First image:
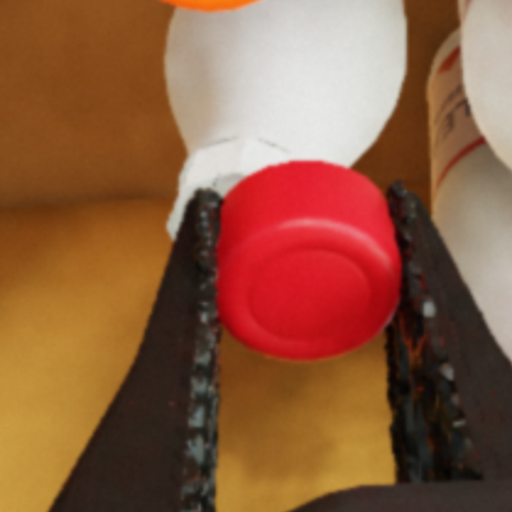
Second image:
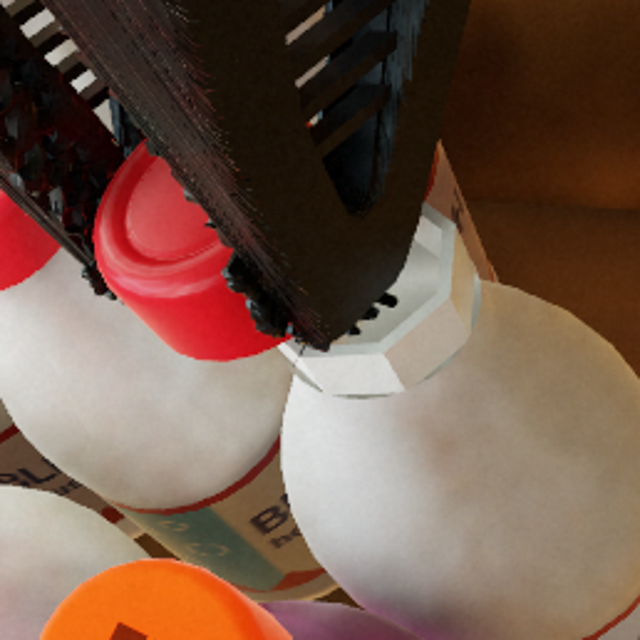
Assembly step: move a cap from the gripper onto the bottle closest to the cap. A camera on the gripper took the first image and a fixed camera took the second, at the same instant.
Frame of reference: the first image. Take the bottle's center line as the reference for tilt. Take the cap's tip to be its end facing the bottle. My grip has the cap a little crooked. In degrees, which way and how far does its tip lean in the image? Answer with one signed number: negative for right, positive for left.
10°
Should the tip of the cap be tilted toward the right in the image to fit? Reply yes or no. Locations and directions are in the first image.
yes
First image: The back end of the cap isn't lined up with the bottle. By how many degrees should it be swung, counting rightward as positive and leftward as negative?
-10°
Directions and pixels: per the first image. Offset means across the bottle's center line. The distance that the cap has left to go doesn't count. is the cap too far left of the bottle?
no
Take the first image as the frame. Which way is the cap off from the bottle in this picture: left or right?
right
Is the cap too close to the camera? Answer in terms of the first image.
Yes.
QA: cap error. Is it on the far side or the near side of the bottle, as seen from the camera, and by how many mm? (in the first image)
Near side, 4.7 mm
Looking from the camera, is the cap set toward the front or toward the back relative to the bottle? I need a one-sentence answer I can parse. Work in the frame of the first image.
It is set toward the front.
